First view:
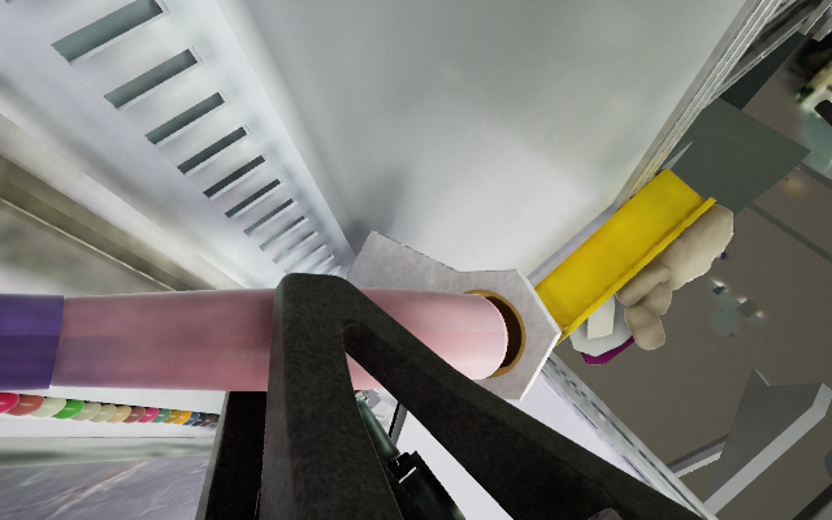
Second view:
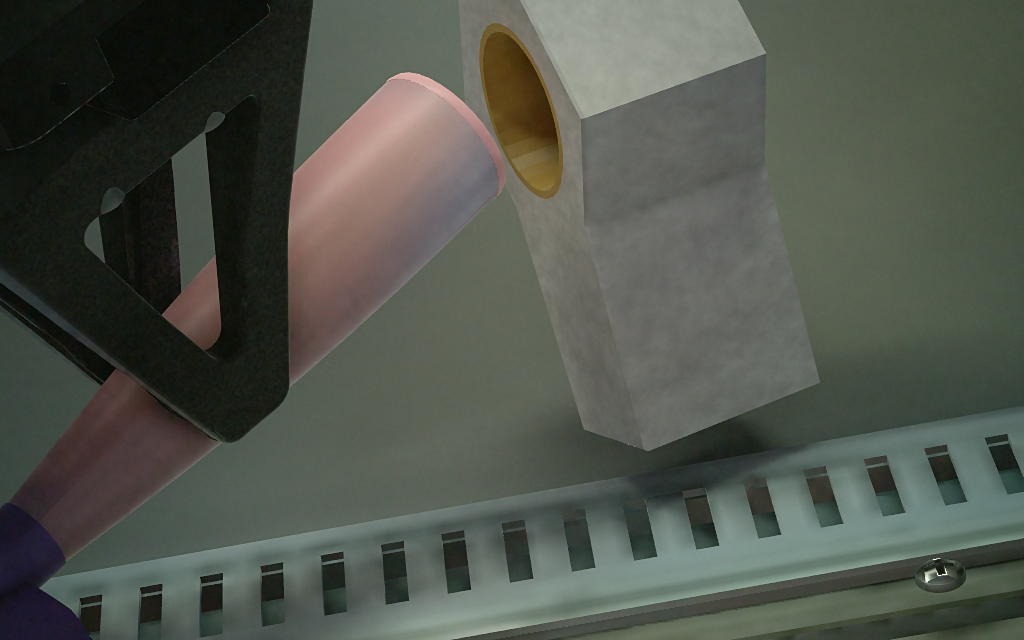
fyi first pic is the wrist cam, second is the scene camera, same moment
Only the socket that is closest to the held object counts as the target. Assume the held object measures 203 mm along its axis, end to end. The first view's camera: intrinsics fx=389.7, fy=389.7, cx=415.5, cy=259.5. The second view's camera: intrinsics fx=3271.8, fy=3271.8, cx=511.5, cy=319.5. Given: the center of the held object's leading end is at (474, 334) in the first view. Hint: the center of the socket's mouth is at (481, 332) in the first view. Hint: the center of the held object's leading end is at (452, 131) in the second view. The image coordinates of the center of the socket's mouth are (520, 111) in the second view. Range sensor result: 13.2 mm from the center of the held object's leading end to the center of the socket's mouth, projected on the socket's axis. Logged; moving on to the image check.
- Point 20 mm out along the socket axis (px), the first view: (467, 333)
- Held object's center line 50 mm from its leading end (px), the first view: (354, 345)
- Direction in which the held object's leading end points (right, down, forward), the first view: [0.69, 0.08, 0.72]
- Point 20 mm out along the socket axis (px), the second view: (419, 147)
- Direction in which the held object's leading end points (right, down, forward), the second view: [0.65, -0.61, 0.44]
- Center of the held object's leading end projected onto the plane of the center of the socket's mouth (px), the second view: (519, 108)
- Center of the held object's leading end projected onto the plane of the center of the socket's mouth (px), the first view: (483, 333)
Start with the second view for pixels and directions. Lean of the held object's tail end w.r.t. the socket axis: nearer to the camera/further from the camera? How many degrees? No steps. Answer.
Nearer, 10°
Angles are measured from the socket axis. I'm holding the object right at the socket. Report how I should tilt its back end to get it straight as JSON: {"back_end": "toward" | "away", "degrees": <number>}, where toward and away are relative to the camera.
{"back_end": "away", "degrees": 10}
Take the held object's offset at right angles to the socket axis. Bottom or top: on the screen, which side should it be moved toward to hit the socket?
bottom
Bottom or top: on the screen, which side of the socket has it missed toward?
top
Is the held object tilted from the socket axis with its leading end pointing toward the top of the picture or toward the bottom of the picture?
Up
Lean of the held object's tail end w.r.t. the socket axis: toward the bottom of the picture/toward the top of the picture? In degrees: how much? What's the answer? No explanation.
Down, 19°
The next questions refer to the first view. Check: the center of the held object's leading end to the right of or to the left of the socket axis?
Right
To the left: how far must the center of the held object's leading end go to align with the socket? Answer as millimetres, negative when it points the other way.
0.6
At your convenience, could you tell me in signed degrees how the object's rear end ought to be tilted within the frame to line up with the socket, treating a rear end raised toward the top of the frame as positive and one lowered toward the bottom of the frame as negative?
+2°
